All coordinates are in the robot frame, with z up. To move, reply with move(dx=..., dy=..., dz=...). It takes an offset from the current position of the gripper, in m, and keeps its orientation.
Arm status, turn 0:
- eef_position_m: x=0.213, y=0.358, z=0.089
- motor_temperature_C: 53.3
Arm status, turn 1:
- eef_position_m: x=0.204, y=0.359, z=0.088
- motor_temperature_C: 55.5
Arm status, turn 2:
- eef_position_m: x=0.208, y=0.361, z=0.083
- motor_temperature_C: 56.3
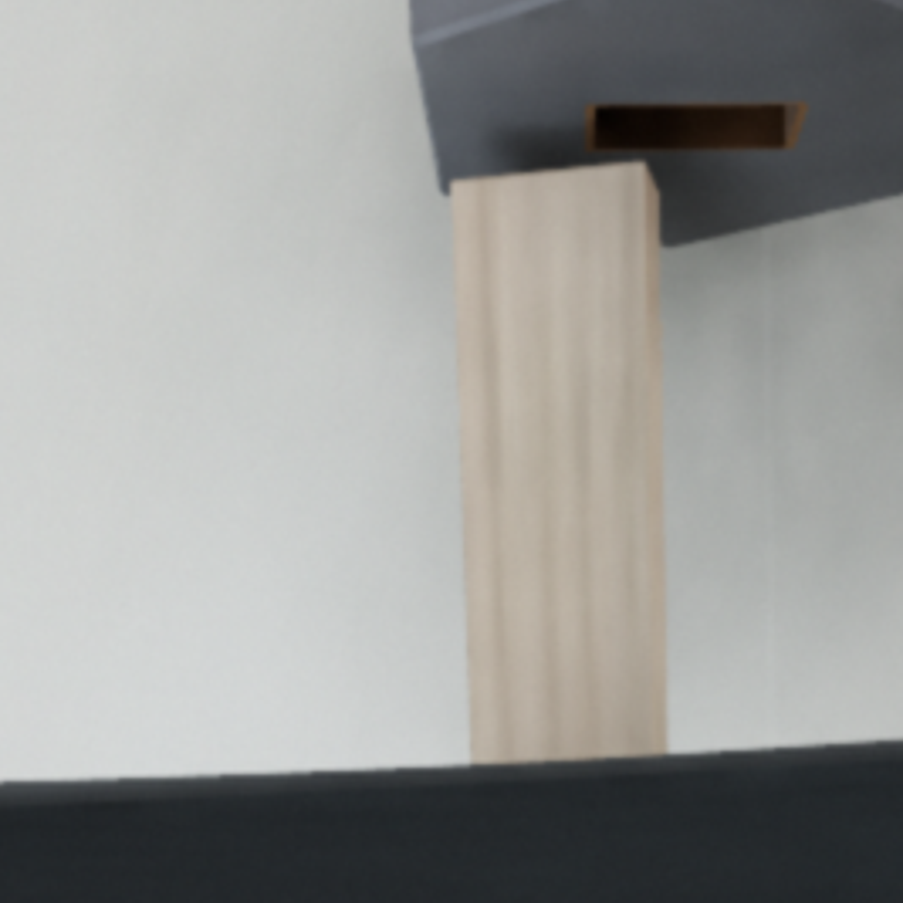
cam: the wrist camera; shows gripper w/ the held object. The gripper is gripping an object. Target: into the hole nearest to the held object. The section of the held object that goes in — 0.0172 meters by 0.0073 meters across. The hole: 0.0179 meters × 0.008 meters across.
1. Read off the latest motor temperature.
56.3 C
